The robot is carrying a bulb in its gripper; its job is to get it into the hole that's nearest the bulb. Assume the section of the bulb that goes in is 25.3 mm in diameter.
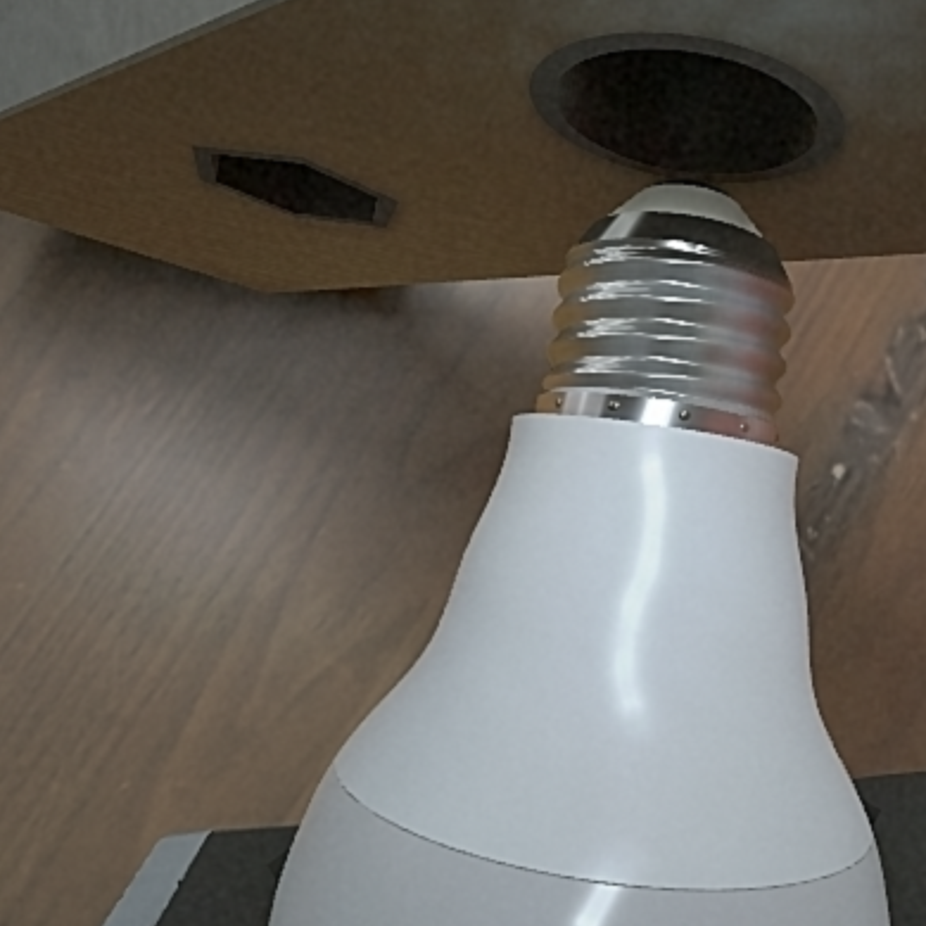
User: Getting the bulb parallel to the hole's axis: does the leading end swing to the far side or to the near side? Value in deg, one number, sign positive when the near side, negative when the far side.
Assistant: 0

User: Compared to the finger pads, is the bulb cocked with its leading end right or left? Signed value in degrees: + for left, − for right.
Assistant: -12

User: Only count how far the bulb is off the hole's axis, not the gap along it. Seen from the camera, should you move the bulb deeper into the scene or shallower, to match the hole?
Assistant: Shallower

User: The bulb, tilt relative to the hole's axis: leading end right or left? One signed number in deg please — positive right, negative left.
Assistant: 0

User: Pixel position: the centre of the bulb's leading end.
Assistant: [691, 187]

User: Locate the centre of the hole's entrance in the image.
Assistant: [685, 120]

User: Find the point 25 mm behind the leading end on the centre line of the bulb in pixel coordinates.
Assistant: [658, 415]

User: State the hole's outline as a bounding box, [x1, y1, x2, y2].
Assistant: [554, 49, 818, 174]

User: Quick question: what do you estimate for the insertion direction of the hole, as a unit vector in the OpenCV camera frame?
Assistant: [0.15, -0.99, 0.08]

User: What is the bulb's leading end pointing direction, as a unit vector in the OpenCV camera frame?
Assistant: [0.14, -0.99, 0.08]

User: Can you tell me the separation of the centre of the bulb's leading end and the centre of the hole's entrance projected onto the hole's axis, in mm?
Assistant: 5

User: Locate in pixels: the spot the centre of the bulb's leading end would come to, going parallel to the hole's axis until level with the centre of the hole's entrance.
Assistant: [698, 138]

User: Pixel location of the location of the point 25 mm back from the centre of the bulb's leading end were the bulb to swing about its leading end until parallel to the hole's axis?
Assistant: [656, 415]
